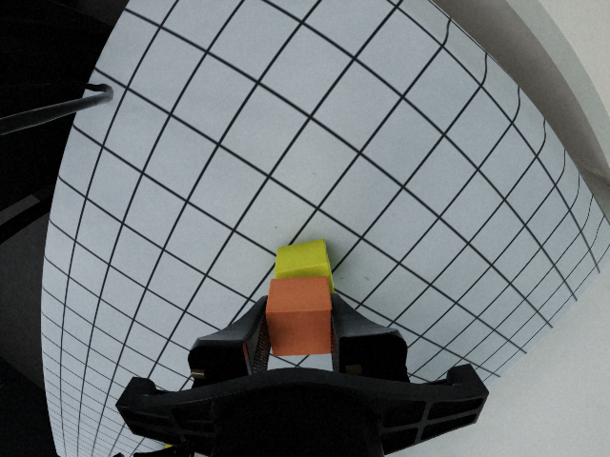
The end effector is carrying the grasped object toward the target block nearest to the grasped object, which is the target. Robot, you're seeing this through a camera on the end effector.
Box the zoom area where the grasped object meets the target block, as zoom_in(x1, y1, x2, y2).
zoom_in(220, 230, 370, 380)
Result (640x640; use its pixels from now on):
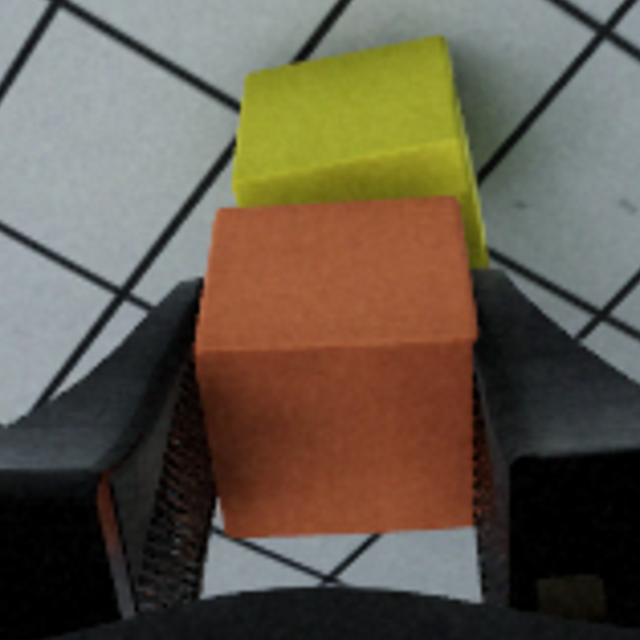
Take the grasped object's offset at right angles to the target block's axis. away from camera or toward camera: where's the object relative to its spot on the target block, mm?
away from camera, 3.5 mm
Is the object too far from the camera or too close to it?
Too far from the camera, by 3.5 mm.
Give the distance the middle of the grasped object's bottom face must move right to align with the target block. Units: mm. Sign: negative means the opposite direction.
3.9
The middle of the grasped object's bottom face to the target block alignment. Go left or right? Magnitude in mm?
3.9 mm right
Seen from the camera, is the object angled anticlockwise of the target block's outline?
No
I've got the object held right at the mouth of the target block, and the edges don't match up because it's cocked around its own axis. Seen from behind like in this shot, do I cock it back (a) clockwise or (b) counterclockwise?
b
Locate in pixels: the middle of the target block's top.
(369, 257)
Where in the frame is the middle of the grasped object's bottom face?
(344, 294)
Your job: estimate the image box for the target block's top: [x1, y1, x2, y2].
[227, 138, 500, 361]
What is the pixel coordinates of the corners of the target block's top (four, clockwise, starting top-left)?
(227, 183), (462, 138), (500, 323), (286, 361)
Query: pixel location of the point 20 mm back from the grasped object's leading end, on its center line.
(344, 382)
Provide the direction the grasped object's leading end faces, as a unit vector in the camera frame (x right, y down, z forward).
[-0.01, -0.39, 0.92]
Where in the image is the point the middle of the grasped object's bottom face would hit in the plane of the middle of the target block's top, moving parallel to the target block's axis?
(343, 276)
